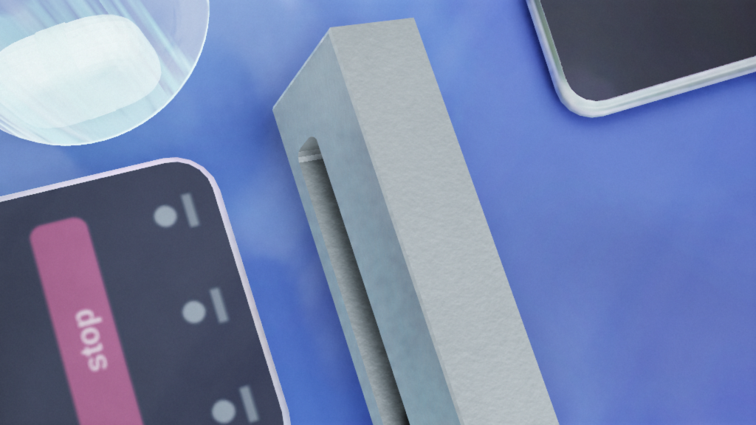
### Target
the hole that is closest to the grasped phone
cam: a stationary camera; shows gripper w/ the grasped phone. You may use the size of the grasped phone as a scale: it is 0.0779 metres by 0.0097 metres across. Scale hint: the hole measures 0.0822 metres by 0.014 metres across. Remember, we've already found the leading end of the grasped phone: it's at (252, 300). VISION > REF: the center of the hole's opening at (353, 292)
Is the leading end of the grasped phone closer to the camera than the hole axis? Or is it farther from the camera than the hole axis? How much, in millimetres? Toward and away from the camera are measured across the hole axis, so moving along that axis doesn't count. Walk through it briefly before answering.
Leading end at (252, 300), hole at (353, 292)
Gap along the axis ≈ 27.1 mm
Pushed straight in, it lands at (353, 278)
Its miss has a component of 3.0 px closer to the camera
Scale that way ≈ 1.73 px/mm
Offset = 3.0 / 1.73 = 1.7 mm
Answer: closer, 1.7 mm
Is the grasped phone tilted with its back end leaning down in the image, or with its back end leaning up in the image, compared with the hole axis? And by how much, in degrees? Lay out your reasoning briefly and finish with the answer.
Leading end at (252, 300)
50 mm back along its center line: (41, 358)
If it were straight, that would be at (43, 346)
The difference has a component of 11.3 px down in the image
At about 4.49 px/mm, that's 11.3 / 4.49 = 2.5 mm
Its back end leans asin(2.5 / 50) = 3° that way, so its leading end points up in the image
Answer: down, 3 deg
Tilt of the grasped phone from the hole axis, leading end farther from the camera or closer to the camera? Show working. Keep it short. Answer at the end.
If it were straight, the grasped phone would be seen about 69° from end-on
It's seen about 80° from end-on
Its back end leans 80 - 69 = 11° farther from the camera, so its leading end points closer to the camera
Answer: closer
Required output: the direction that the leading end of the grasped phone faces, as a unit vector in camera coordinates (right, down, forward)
[0.93, -0.24, 0.29]
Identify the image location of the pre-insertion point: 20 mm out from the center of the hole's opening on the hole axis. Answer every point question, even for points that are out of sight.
(280, 309)
